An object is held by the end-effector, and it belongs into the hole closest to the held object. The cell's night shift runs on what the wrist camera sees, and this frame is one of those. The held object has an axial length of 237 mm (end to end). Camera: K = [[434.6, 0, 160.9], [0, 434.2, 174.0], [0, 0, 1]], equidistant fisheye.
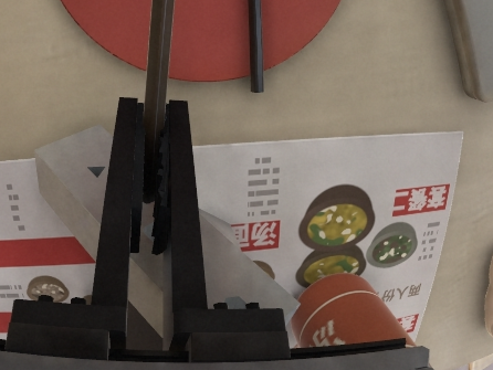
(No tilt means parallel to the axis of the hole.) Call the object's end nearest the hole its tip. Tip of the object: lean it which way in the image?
Left
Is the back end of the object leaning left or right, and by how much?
Left, 2°
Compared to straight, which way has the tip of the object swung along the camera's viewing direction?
Toward the camera
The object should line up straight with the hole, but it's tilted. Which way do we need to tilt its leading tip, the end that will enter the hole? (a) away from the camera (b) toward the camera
a
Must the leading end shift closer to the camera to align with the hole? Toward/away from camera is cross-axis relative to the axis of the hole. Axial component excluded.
Yes
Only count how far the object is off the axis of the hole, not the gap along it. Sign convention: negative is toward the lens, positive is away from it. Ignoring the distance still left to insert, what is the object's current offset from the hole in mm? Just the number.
3.1
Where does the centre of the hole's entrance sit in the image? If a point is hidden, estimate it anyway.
[157, 231]
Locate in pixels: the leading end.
[147, 197]
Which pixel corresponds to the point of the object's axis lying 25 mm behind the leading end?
[152, 139]
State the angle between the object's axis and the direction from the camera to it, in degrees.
52
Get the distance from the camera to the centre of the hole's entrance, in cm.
17.0 cm
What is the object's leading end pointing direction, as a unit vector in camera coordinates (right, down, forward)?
[-0.08, 0.82, 0.56]
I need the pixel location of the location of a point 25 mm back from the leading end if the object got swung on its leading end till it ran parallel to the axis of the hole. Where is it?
[153, 144]
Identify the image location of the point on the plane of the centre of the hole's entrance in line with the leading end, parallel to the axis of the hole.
[145, 224]
